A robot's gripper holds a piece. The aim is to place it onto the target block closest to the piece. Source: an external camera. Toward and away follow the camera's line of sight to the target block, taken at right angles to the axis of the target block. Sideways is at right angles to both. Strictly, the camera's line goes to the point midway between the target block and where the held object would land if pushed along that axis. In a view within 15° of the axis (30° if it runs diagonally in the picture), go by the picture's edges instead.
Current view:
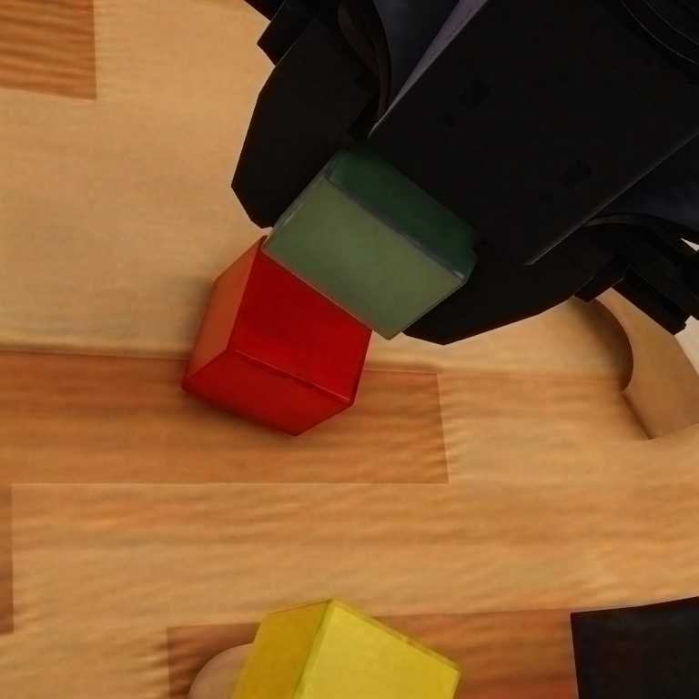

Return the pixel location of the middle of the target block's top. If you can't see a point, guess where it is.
[309, 318]

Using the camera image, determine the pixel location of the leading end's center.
[356, 240]

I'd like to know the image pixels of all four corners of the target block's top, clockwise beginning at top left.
[264, 230], [385, 287], [355, 407], [227, 352]

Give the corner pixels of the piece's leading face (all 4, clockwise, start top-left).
[326, 140], [448, 230], [388, 343], [257, 250]

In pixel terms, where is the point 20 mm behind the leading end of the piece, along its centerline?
[407, 191]

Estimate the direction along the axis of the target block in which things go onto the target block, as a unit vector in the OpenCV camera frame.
[-0.45, 0.28, 0.85]

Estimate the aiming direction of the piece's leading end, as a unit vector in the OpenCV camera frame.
[-0.43, 0.34, 0.84]

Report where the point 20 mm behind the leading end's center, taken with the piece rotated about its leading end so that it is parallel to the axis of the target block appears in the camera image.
[410, 198]

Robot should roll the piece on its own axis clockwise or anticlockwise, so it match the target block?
anticlockwise

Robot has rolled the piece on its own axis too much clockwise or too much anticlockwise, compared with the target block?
clockwise

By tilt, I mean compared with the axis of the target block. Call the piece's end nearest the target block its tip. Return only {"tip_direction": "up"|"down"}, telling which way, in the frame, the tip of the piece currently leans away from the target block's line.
{"tip_direction": "down"}

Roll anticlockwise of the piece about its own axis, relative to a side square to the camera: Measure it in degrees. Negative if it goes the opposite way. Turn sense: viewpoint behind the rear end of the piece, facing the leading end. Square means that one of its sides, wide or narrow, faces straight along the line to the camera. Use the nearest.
13.1

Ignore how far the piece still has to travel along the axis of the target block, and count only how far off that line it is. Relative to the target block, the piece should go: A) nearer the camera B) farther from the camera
B

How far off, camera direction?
3.9 mm too close to the camera.

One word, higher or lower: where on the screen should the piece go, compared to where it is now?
lower
